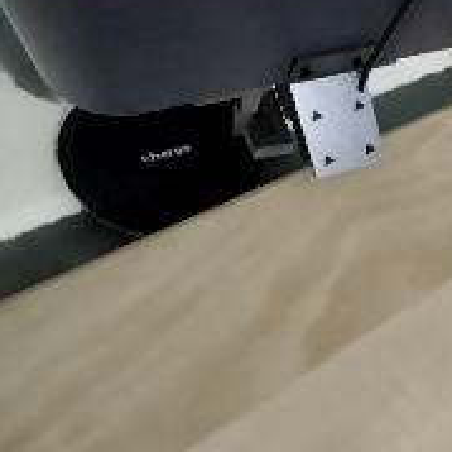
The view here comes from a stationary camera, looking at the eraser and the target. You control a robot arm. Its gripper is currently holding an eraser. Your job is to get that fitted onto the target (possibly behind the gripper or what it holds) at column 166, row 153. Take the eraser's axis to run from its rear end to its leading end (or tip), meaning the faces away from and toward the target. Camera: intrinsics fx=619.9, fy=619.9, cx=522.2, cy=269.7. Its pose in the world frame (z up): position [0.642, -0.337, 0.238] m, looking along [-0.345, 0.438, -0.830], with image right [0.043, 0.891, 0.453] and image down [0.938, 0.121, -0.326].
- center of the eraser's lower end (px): (258, 121)
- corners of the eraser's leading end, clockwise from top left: (224, 88), (263, 83), (291, 152), (252, 160)
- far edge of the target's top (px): (174, 78)
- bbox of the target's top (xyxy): [57, 76, 262, 235]
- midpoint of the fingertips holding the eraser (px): (260, 109)
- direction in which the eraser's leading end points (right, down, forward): [-0.45, 0.28, 0.85]

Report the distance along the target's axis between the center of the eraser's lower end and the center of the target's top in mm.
Can't tell exactly at this size: probably 14 to 51 mm. A closer look would help.
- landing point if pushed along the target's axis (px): (254, 140)
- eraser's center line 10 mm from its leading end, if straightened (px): (260, 110)

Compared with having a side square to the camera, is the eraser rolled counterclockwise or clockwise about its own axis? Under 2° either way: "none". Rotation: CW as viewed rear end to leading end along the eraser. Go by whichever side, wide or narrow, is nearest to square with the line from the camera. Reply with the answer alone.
counterclockwise

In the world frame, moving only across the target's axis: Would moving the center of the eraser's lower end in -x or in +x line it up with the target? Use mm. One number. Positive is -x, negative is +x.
-17.0

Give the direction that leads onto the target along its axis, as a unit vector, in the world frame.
[0.00, 0.00, -1.00]

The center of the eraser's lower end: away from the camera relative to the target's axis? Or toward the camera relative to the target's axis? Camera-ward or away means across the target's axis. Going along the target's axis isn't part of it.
away

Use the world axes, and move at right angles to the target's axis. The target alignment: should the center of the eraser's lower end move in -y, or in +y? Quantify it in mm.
-y, 38.8 mm

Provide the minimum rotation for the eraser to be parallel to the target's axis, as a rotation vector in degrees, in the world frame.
[0, -3, 0]

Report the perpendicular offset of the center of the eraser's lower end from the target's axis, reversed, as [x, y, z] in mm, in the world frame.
[17.0, -38.8, 0.0]
